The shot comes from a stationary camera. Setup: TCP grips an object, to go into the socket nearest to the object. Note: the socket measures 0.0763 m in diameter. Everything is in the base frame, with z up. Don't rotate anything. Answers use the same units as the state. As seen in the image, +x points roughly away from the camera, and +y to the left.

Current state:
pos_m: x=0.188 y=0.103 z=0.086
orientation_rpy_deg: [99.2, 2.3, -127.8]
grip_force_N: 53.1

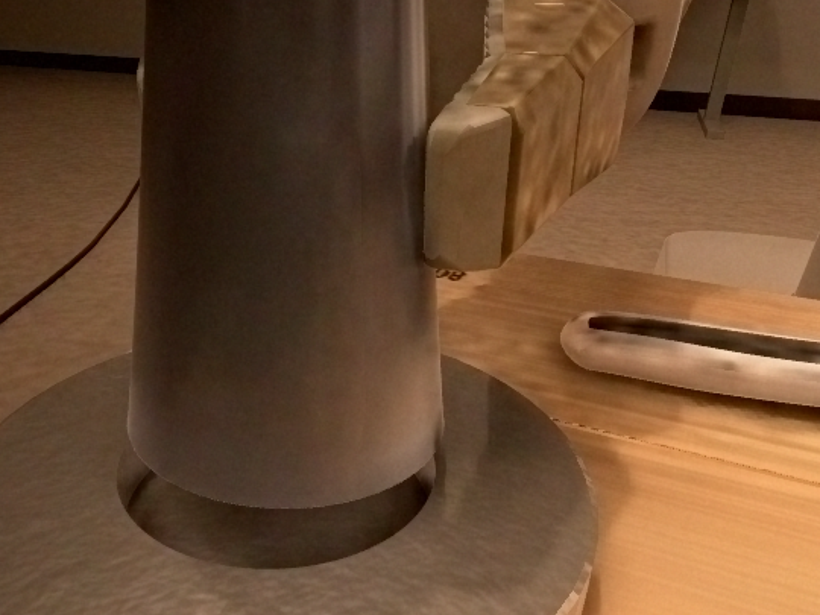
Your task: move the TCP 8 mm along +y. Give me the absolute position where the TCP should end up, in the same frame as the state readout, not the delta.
x=0.188 y=0.111 z=0.086
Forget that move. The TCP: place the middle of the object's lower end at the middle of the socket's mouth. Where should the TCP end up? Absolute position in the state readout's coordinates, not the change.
x=0.185 y=0.106 z=0.076
